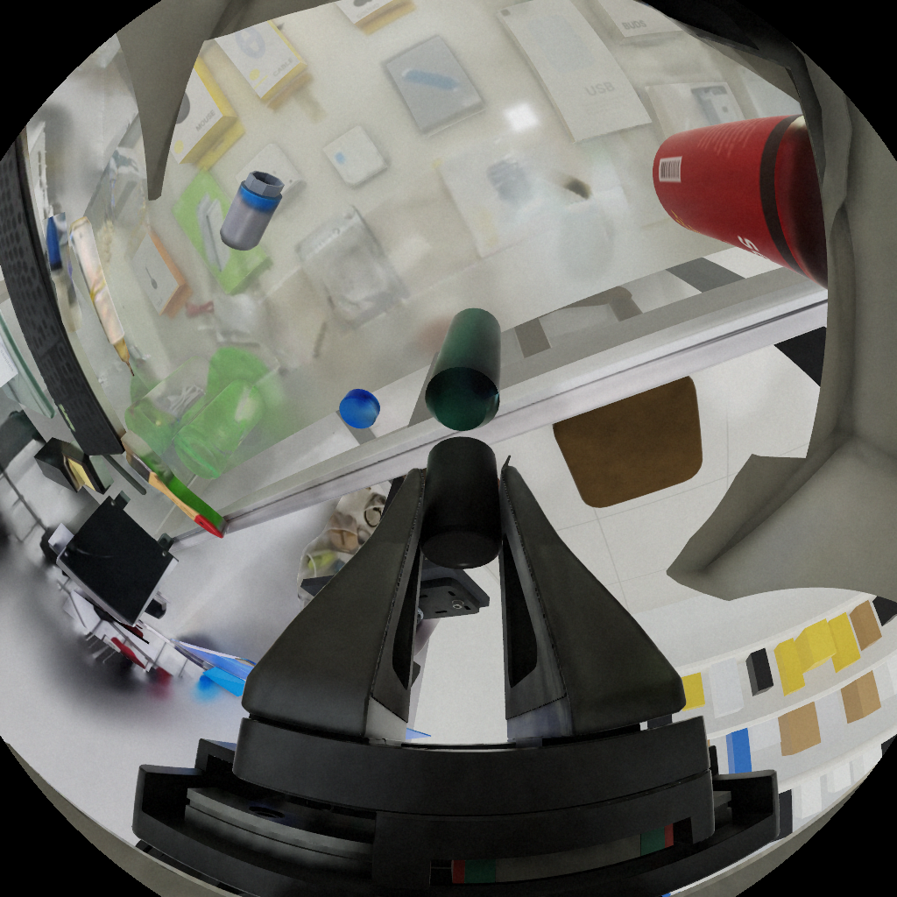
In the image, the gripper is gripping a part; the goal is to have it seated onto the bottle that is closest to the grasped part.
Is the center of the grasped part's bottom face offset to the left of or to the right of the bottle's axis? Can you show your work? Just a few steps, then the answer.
Leading end at (461, 462), bottle at (460, 410)
Gap along the axis ≈ 27.6 mm
Pushed straight on, it lands at (469, 411)
Its miss has a component of 9.5 px right
Scale that way ≈ 2.75 px/mm
Offset = 9.5 / 2.75 = 3.5 mm
Answer: Right
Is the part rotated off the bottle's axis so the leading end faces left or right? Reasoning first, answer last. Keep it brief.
Leading end at (461, 462)
30 mm back along its center line: (460, 546)
If it were straight, that would be at (449, 542)
The difference has a component of 12.4 px right
At about 4.0 px/mm, that's 12.4 / 4.0 = 3.1 mm
Its rear end leans asin(3.1 / 30) = 6° that way, so its leading end points left
Answer: Left
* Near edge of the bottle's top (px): (463, 386)
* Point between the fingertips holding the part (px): (462, 480)
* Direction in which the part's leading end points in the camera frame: [0.03, -0.68, 0.73]
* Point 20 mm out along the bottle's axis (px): (453, 444)
